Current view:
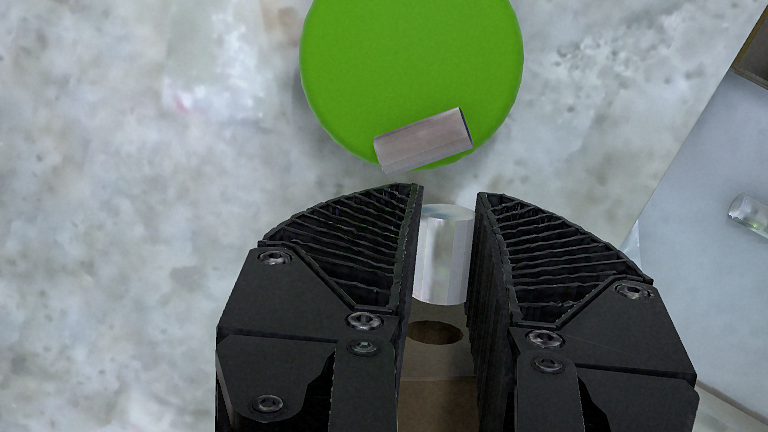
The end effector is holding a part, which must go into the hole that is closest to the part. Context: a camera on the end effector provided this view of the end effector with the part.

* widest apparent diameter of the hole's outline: 61 px
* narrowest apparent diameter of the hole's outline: 24 px
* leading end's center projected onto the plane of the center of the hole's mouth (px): (435, 336)
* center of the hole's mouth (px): (433, 332)
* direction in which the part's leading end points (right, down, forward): [-0.08, 0.96, 0.27]
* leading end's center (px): (439, 295)
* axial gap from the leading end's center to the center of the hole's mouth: 10 mm
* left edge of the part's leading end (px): (409, 292)
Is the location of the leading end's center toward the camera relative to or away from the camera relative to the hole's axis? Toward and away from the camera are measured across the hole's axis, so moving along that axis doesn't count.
toward
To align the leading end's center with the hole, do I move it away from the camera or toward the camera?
away
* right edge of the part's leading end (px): (469, 299)
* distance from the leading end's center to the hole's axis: 2 mm
